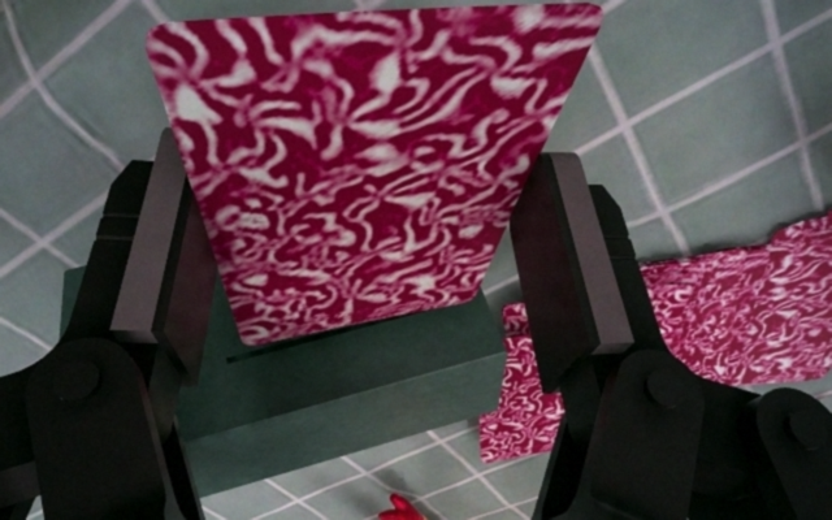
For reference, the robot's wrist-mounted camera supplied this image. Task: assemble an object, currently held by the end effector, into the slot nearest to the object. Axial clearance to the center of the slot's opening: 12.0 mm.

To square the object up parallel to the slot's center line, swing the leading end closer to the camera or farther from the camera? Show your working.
Leading end at (363, 322)
50 mm back along its center line: (376, 198)
If it were straight, that would be at (328, 183)
The difference has a component of 24.6 px closer to the camera
At about 4.4 px/mm, that's 24.6 / 4.4 = 5.6 mm
Its back end leans asin(5.6 / 50) = 6° that way, so its leading end points farther from the camera
Answer: Closer
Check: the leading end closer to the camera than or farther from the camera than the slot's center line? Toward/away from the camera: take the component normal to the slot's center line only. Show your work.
Leading end at (363, 322), slot at (335, 332)
Gap along the axis ≈ 12.0 mm
Pushed straight in, it lands at (369, 344)
Its miss has a component of 22.6 px closer to the camera
Scale that way ≈ 3.39 px/mm
Offset = 22.6 / 3.39 = 6.7 mm
Answer: Closer
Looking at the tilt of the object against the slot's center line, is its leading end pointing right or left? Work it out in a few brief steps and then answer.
Leading end at (363, 322)
50 mm back along its center line: (376, 198)
If it were straight, that would be at (328, 183)
The difference has a component of 40.5 px right
At about 5.85 px/mm, that's 40.5 / 5.85 = 6.9 mm
Its back end leans asin(6.9 / 50) = 8° that way, so its leading end points left
Answer: Left
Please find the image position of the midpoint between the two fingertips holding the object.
(376, 182)
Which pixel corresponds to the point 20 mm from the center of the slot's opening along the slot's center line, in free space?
(321, 292)
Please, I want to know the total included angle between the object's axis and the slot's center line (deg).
10°
